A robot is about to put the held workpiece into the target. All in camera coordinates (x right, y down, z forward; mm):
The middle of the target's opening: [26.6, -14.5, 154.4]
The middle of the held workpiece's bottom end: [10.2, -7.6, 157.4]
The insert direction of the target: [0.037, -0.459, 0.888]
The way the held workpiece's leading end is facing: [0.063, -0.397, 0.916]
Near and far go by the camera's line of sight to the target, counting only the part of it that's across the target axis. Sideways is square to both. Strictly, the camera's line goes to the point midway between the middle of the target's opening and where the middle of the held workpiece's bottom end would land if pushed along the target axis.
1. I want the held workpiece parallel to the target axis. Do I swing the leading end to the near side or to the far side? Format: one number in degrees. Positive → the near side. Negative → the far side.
4.1

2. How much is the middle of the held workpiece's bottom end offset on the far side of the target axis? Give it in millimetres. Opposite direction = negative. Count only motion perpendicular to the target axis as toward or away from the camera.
4

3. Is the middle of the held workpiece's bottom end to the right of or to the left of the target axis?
left

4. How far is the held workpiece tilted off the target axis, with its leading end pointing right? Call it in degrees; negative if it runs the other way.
0.7
